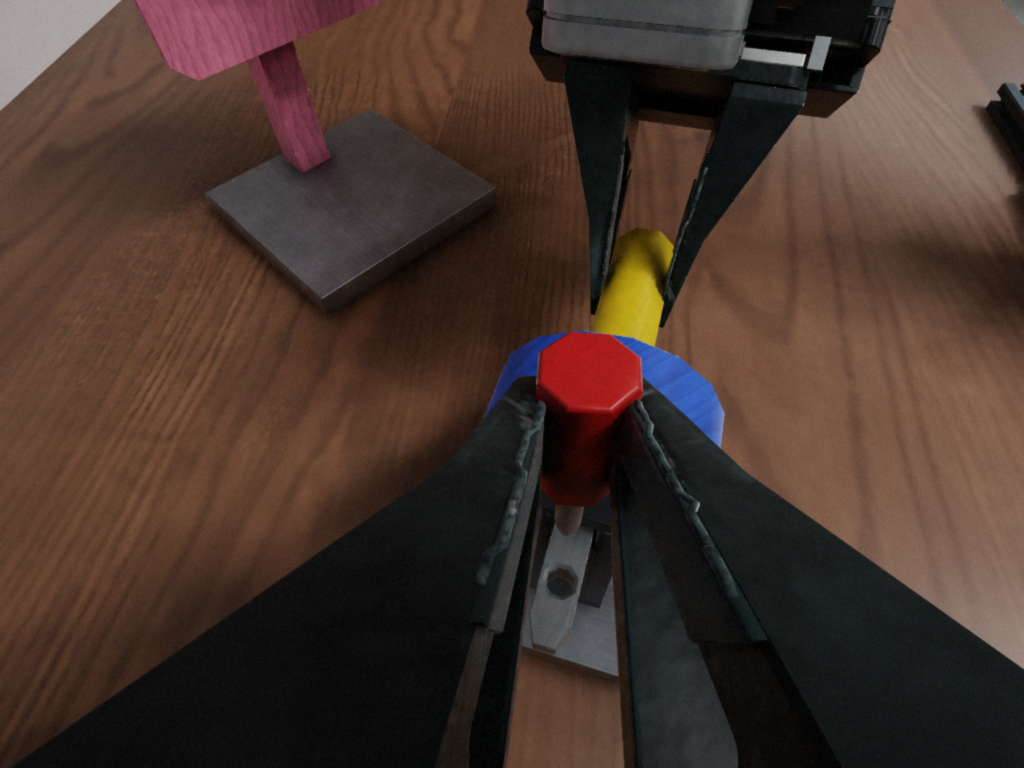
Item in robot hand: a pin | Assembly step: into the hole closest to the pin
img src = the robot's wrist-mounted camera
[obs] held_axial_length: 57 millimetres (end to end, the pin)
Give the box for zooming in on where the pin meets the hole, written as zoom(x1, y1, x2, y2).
zoom(470, 460, 640, 630)
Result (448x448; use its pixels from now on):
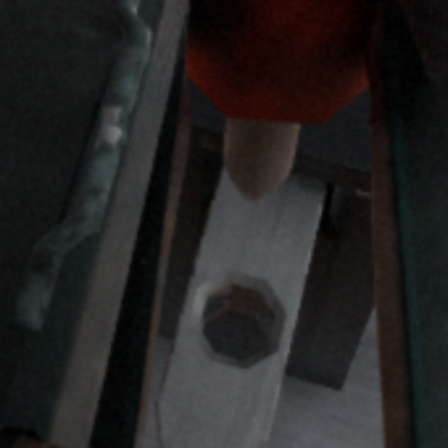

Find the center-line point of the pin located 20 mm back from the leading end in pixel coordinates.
(269, 76)

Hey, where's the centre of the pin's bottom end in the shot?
(253, 188)

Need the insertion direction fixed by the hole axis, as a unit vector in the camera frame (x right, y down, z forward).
[0.03, 0.56, 0.82]

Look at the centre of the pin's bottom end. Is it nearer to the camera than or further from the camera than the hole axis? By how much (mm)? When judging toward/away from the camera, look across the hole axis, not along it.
2.8 mm further

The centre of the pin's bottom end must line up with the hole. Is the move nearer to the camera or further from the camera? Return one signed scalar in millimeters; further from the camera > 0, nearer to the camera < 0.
-2.8

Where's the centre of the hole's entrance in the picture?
(237, 318)

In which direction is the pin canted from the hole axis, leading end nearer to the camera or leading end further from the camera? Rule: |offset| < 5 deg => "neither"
neither

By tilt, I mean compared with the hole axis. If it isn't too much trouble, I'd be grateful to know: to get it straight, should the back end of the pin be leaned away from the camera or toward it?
Toward

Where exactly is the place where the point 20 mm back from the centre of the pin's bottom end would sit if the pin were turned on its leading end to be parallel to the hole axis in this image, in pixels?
(267, 90)

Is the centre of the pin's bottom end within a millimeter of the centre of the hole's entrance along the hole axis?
No

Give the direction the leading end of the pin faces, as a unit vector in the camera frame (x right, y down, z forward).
[0.01, 0.61, 0.79]

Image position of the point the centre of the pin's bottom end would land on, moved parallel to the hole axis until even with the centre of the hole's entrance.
(239, 289)
